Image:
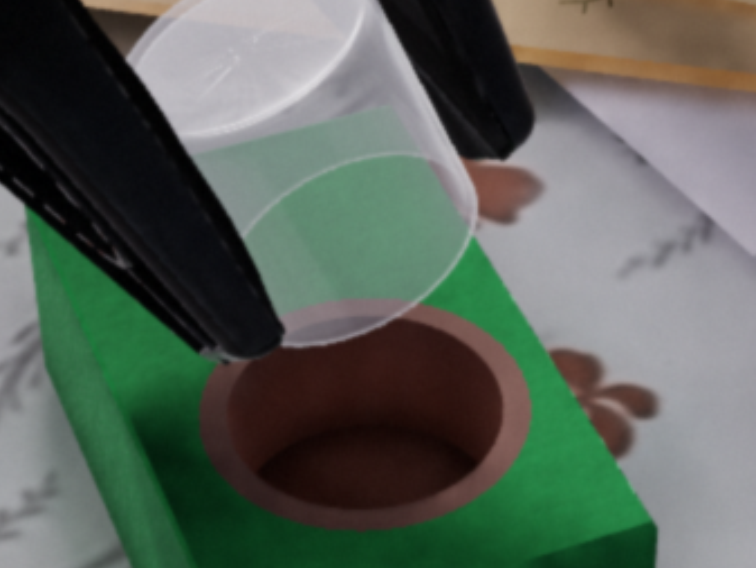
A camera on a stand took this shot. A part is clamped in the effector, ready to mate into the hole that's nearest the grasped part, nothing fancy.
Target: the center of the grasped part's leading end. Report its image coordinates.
[348, 246]
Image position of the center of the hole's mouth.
[365, 409]
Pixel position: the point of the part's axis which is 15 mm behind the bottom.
[286, 129]
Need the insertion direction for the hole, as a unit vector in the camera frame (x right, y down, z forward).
[-0.01, 0.79, 0.62]
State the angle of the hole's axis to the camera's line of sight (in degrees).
45.9
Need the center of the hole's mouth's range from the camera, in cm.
28.5 cm
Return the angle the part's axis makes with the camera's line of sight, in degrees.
53.0
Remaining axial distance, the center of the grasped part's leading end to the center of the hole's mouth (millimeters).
19.3 mm
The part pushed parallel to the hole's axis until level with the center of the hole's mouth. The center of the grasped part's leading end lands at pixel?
[354, 395]
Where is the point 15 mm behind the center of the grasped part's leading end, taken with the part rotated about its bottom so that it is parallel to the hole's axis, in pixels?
[343, 121]
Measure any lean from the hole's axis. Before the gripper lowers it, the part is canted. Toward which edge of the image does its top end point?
Left
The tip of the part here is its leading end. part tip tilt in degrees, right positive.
20.4
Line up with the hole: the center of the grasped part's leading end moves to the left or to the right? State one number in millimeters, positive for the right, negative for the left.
+1.0
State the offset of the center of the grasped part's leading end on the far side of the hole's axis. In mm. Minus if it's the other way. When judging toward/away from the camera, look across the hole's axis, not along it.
+2.0
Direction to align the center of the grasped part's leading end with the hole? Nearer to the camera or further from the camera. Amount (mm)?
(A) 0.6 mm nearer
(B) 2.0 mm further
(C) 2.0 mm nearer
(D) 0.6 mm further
C
